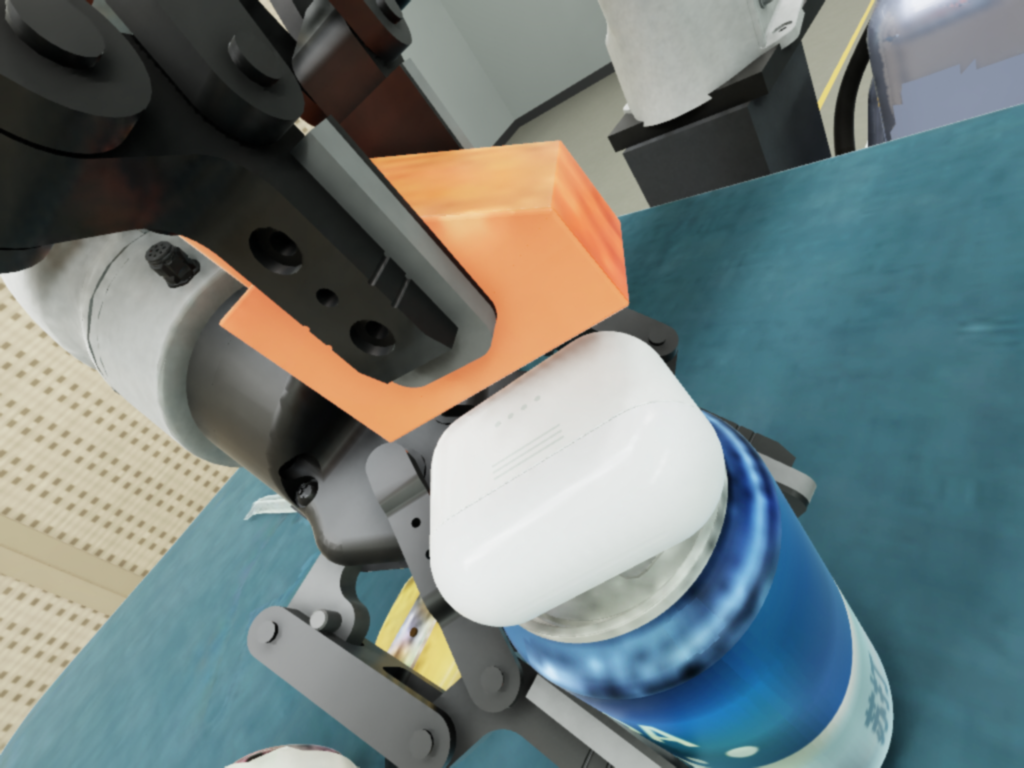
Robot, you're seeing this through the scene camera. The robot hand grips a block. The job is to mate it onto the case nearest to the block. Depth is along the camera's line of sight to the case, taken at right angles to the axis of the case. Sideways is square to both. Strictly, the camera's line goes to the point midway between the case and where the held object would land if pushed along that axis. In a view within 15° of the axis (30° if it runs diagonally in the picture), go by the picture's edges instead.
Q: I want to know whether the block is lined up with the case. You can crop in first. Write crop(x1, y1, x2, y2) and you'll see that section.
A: crop(340, 178, 930, 768)
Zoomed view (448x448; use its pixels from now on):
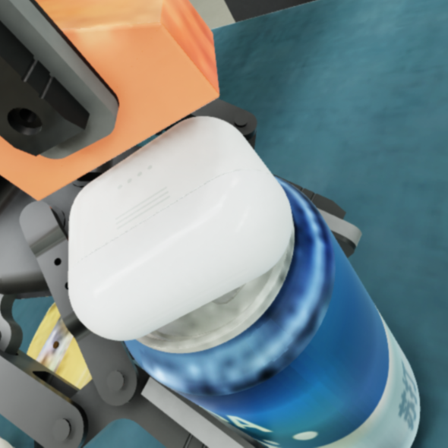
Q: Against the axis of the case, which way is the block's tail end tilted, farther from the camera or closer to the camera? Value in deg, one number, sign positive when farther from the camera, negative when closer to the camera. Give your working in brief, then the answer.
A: If it were straight, the block would be seen about 64° from end-on
It's seen about 67° from end-on
Its tail end leans 67 - 64 = 3° farther from the camera, so its lower end points closer to the camera
Final answer: 3
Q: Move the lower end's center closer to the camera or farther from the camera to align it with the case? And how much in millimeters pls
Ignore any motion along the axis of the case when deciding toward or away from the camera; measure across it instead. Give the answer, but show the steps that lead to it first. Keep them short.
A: Lower end at [121, 122], case at [138, 193]
Gap along the axis ≈ 4.2 mm
Pushed straight on, it lands at [130, 132]
Its miss has a component of 49.7 px farther from the camera
Scale that way ≈ 2.07 px/mm
Offset = 49.7 / 2.07 = 24.0 mm
Final answer: 24.0 mm closer
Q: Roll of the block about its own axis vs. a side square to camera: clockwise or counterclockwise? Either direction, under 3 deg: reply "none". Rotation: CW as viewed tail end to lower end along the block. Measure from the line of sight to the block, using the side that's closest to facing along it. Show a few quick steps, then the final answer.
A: Across its lower end, its midline runs from [51, 166] to [216, 61]
Square to the camera, that would run from [46, 201] to [198, 40]
So it's rolled about 33° clockwise
Final answer: Clockwise
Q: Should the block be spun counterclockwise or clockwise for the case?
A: Counterclockwise
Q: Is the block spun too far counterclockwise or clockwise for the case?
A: Clockwise
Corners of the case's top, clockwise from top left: [69, 192], [194, 107], [247, 194], [68, 299]
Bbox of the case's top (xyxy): [68, 107, 247, 299]
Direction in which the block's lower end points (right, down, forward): [0.66, 0.59, 0.47]
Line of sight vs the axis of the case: 54 deg
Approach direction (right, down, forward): [0.58, 0.63, 0.52]
